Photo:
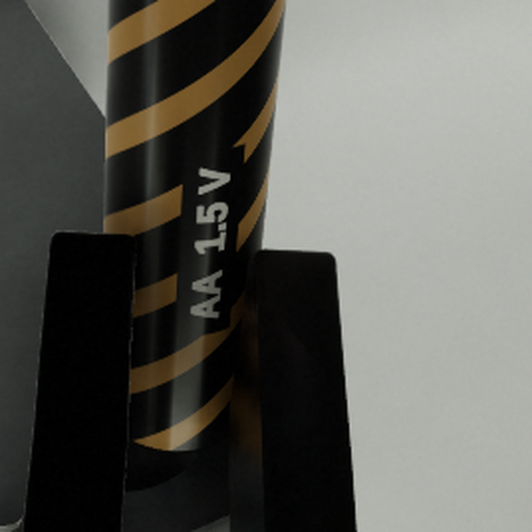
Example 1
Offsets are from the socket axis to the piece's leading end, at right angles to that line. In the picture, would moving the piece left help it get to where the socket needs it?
Yes
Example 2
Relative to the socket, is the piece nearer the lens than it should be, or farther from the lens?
Nearer
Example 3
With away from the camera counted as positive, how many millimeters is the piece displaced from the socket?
-1.2 mm
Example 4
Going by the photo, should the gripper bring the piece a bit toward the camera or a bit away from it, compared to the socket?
A bit away from the camera, 1.2 mm.
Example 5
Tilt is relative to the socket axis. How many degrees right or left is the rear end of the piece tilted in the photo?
10° right.
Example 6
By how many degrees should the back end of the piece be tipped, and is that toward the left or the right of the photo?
10°, toward the left.
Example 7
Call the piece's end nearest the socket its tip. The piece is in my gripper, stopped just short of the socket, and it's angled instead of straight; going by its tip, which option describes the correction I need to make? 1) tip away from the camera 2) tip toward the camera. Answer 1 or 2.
1
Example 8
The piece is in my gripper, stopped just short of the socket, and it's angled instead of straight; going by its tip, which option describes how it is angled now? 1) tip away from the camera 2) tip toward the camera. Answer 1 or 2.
2
